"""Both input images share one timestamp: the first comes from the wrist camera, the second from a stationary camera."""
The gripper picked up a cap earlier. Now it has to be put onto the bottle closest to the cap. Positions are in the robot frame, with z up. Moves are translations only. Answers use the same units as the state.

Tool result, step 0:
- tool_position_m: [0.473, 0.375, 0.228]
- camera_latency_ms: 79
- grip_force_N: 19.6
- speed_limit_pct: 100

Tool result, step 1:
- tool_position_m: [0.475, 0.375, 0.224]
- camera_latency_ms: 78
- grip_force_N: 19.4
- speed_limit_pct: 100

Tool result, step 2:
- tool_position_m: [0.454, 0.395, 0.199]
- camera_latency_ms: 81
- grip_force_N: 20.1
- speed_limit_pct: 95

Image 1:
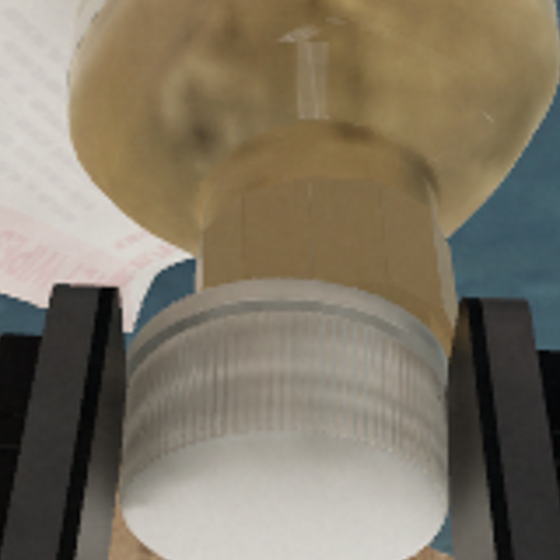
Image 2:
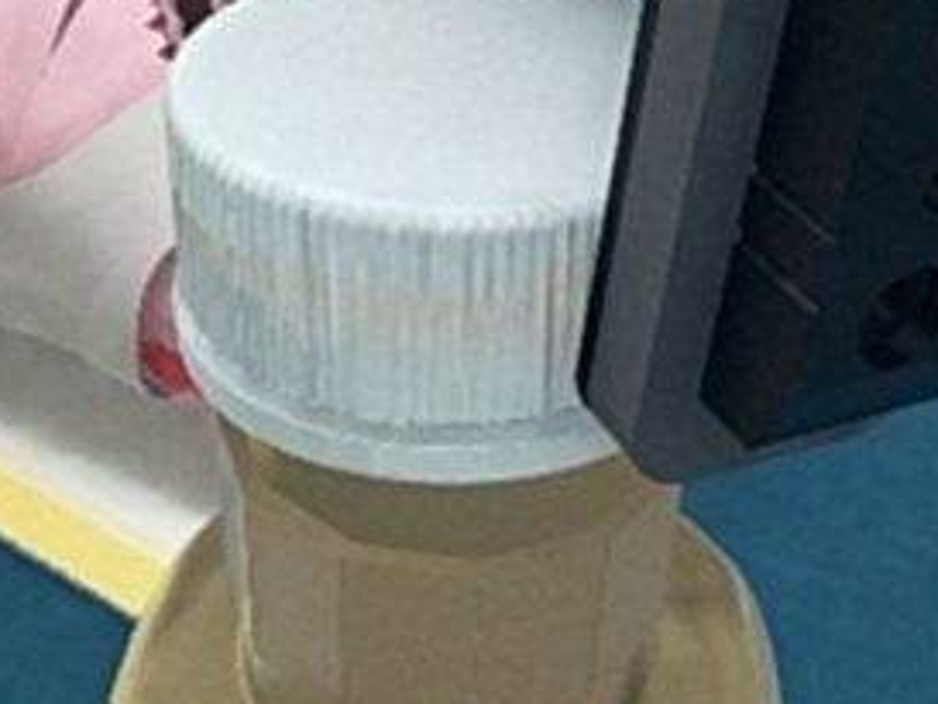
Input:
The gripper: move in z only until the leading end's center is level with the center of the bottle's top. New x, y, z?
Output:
[0.454, 0.395, 0.195]
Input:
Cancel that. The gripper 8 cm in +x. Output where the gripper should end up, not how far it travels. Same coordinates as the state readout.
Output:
[0.534, 0.395, 0.199]
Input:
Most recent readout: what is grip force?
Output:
20.1 N
